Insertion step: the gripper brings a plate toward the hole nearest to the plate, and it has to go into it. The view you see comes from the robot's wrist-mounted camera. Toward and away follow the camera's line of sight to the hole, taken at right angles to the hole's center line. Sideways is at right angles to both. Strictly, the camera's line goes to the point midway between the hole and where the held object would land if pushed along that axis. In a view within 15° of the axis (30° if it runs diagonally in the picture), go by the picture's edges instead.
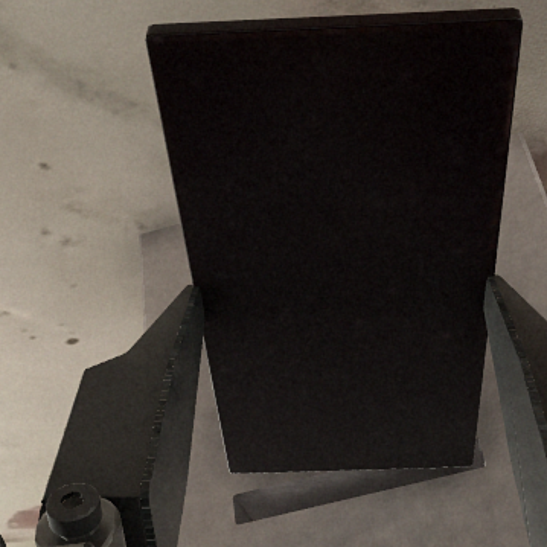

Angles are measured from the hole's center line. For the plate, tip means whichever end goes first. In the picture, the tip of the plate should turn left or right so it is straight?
right
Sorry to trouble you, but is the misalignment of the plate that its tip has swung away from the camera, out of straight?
No
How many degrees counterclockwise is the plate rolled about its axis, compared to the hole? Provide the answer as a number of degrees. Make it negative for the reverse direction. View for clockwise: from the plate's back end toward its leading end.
-7
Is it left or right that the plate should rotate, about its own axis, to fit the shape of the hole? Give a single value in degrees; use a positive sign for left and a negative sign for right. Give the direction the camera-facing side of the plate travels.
-7
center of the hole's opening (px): (356, 481)
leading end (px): (350, 465)
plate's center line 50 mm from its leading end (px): (343, 309)
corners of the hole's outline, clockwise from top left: (232, 495), (478, 436), (486, 466), (235, 525)
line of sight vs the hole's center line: 26 degrees
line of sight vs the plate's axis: 33 degrees
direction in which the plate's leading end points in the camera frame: [0.06, 0.71, 0.70]
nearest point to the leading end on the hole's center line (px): (349, 467)
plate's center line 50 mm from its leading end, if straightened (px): (292, 346)
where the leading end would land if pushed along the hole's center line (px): (356, 479)
